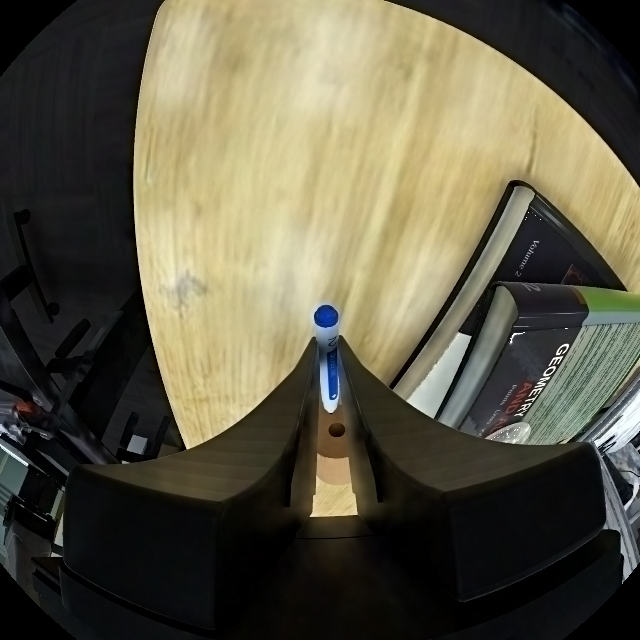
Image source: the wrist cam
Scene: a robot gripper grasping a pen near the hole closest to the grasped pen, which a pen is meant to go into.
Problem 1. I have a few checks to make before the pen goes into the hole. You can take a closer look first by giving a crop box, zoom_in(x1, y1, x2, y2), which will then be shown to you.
zoom_in(280, 360, 380, 460)
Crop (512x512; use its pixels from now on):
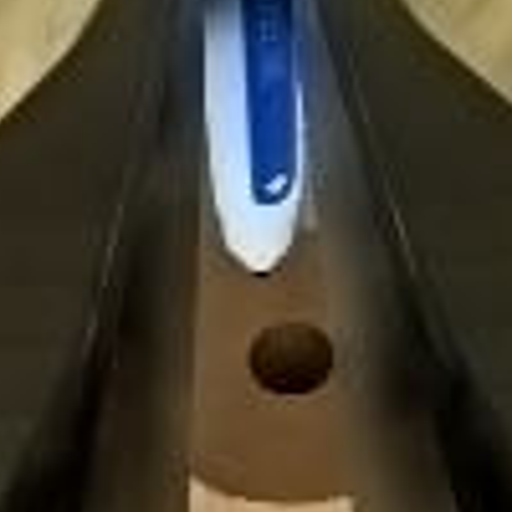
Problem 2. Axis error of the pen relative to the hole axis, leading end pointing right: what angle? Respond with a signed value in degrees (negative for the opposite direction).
-1
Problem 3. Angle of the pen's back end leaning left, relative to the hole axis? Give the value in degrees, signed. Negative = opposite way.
-1
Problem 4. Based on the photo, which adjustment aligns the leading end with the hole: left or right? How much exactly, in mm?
3.3 mm right
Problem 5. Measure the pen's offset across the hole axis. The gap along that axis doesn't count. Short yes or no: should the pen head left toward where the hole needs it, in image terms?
No
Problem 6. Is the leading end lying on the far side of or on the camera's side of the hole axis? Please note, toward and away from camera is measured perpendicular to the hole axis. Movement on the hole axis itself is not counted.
Far side
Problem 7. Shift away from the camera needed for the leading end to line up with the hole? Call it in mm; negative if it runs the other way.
-9.5
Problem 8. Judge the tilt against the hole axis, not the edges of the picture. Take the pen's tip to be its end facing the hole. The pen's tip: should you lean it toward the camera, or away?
toward
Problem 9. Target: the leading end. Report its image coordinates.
(260, 273)
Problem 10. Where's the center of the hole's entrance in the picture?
(291, 358)
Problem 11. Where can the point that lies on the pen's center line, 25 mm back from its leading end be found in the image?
(256, 185)
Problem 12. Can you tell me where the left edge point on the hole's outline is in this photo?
(247, 361)
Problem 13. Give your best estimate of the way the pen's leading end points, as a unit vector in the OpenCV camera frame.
[0.05, 0.69, 0.72]
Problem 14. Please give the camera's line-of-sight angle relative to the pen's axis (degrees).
25
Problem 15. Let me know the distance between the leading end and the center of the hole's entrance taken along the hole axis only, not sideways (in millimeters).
6.8
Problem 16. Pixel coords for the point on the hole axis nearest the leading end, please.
(290, 331)
